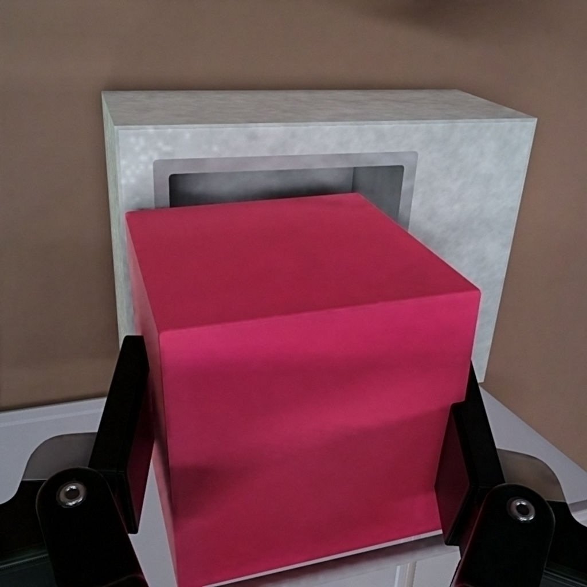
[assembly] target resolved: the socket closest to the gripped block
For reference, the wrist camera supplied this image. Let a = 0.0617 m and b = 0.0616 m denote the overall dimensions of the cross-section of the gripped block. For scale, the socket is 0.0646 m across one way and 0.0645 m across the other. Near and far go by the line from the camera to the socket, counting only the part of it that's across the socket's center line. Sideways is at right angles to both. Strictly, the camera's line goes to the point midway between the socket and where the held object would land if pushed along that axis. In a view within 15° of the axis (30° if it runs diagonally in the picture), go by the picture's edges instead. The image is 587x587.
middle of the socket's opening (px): [287, 281]
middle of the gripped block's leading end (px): [248, 307]
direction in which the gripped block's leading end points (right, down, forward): [-0.30, -0.43, 0.85]
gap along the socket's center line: 3.6 mm
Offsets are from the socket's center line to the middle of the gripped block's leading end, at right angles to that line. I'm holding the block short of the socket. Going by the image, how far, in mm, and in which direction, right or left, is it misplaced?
13.1 mm, left
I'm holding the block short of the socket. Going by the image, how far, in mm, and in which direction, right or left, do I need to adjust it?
13.1 mm, right
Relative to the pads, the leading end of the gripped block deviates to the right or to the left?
left
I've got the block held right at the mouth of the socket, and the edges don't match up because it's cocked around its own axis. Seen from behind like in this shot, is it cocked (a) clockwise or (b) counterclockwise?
b
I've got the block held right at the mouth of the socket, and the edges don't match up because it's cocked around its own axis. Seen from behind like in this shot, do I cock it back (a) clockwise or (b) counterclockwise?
a
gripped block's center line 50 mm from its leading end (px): [306, 412]
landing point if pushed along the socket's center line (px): [245, 302]
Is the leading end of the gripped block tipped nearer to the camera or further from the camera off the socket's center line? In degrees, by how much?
0°
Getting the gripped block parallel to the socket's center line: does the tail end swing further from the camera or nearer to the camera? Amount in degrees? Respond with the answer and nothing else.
0°
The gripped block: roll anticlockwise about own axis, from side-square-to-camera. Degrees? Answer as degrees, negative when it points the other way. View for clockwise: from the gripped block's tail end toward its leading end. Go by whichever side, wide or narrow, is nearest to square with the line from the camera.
-25
